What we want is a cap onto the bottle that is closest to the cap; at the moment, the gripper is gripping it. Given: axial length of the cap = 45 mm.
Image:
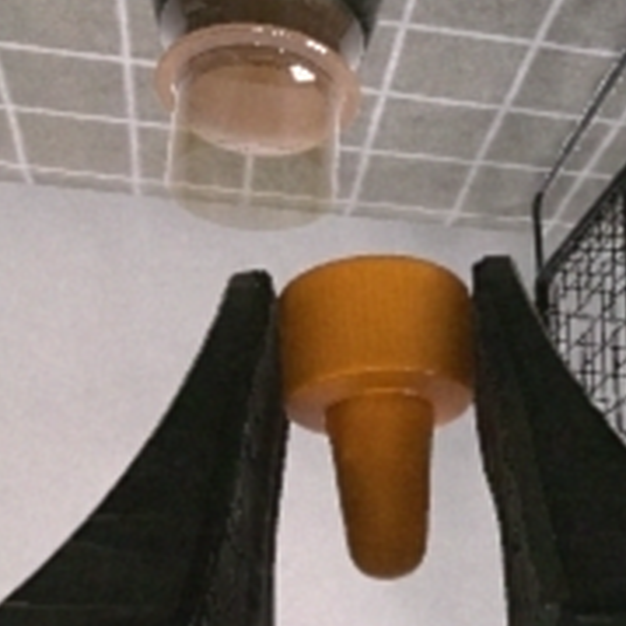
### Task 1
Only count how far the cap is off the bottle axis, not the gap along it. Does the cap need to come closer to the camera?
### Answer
Yes.
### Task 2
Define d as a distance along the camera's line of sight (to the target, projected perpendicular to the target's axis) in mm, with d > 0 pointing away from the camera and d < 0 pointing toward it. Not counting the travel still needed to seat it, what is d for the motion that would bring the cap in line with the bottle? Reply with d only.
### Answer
-15
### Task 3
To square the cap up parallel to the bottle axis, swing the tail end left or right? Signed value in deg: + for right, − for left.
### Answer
-4
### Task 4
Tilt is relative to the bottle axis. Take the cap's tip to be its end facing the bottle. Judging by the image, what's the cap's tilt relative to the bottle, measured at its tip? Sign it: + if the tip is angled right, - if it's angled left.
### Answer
-4°
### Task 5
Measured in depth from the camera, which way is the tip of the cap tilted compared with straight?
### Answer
Away from the camera
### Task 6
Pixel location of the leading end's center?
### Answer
(373, 303)
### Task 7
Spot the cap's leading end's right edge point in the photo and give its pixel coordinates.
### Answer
(469, 302)
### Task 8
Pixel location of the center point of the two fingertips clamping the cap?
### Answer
(375, 315)
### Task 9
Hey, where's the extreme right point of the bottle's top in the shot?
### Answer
(342, 115)
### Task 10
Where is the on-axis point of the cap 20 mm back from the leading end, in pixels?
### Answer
(380, 418)
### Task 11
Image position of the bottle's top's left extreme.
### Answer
(171, 104)
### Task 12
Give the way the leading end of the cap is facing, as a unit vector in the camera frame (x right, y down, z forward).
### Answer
[-0.06, -0.91, 0.41]
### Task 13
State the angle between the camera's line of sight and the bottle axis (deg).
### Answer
55
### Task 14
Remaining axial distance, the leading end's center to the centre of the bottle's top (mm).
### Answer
25 mm
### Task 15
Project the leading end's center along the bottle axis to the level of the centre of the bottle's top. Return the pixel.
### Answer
(376, 169)
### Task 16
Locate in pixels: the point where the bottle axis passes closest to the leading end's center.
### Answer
(246, 254)
